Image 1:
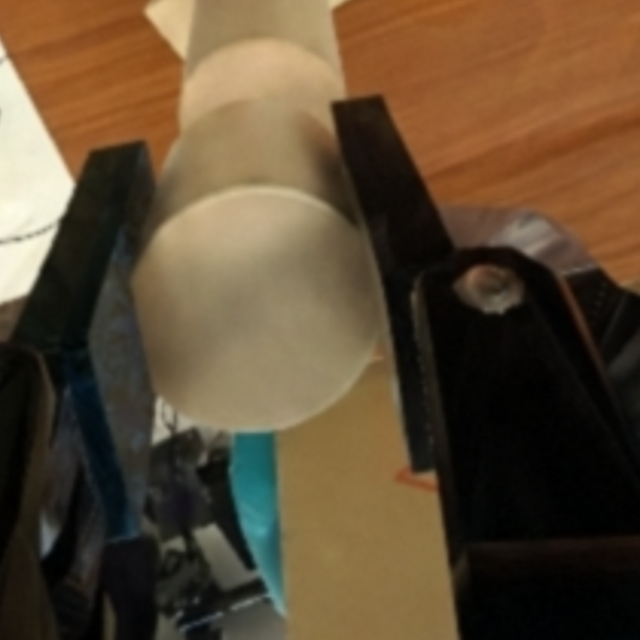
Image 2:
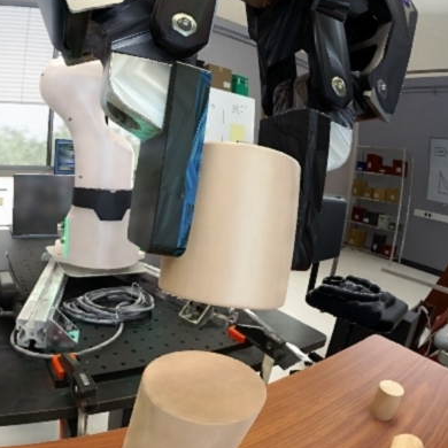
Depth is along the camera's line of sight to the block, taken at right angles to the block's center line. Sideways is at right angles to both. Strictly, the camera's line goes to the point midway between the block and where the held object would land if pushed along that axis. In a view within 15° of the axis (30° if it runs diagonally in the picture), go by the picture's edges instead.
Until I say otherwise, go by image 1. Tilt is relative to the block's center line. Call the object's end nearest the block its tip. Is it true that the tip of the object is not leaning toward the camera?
Yes
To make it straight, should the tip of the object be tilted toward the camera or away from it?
The tip should be tilted 10° toward the camera.
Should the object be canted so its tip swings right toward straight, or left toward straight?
Right
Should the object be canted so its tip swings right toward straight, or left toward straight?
Right
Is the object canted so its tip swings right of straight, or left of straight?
Left
